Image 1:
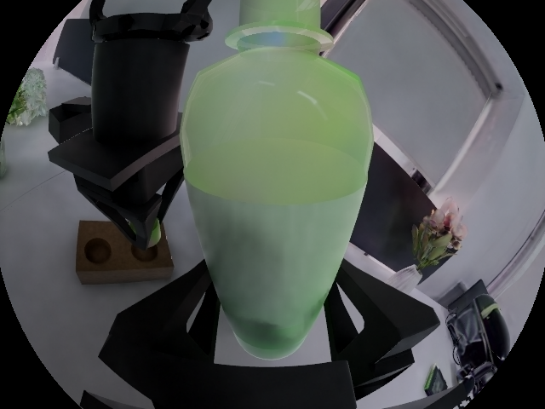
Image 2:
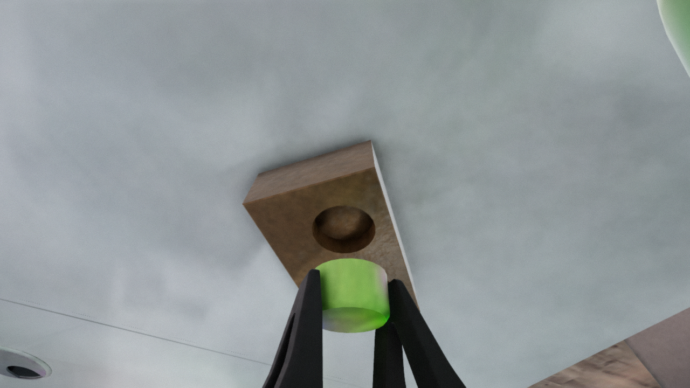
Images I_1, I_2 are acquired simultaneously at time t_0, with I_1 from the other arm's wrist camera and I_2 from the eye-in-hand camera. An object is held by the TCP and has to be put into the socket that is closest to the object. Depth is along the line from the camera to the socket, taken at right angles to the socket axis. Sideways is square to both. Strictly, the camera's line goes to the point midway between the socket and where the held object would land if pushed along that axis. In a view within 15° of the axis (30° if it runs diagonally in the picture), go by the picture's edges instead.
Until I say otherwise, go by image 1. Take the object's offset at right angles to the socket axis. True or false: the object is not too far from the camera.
True

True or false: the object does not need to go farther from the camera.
False

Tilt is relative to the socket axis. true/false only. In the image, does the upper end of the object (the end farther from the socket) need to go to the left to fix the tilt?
false

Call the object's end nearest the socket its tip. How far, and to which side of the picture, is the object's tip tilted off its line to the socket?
13° to the right

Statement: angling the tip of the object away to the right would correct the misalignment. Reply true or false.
false
